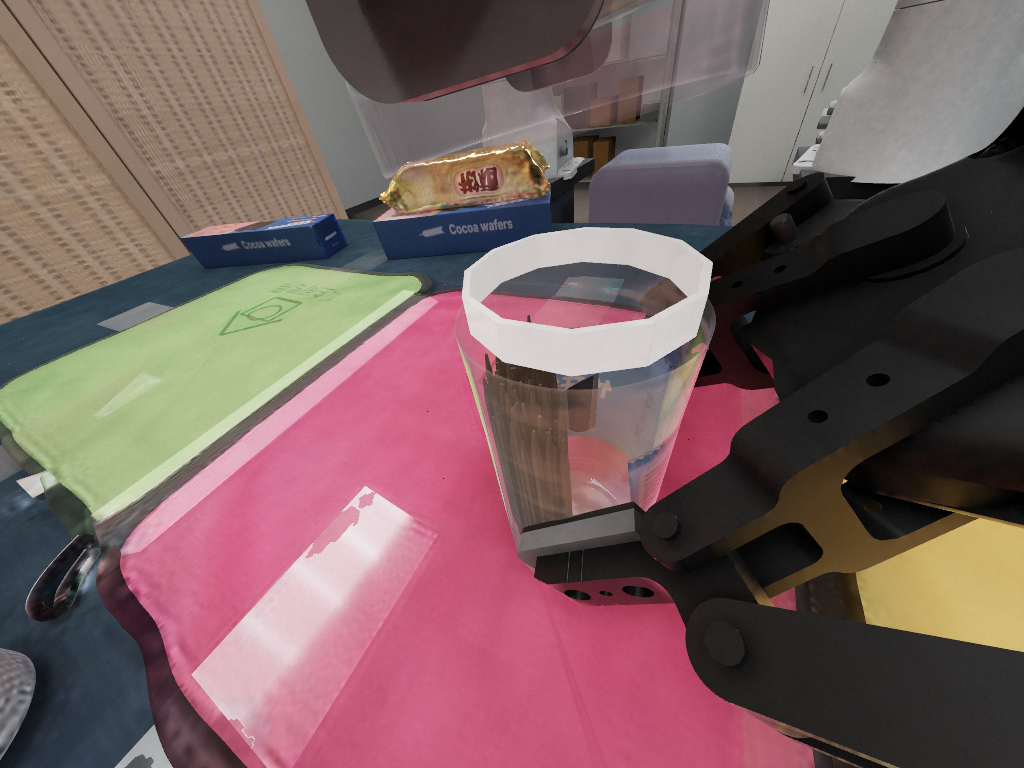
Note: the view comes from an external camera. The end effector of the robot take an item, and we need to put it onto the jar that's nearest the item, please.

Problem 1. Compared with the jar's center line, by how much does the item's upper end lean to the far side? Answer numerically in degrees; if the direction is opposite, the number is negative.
2
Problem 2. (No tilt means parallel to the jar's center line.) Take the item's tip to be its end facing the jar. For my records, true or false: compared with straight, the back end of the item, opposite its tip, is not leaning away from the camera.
False
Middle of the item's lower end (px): (549, 127)
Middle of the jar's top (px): (578, 266)
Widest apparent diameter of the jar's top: 253 px
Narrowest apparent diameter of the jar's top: 103 px
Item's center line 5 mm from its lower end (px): (544, 87)
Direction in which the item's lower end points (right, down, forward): [0.24, 0.76, 0.61]
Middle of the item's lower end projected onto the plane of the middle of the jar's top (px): (555, 267)
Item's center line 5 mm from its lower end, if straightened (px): (548, 86)
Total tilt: 7 deg
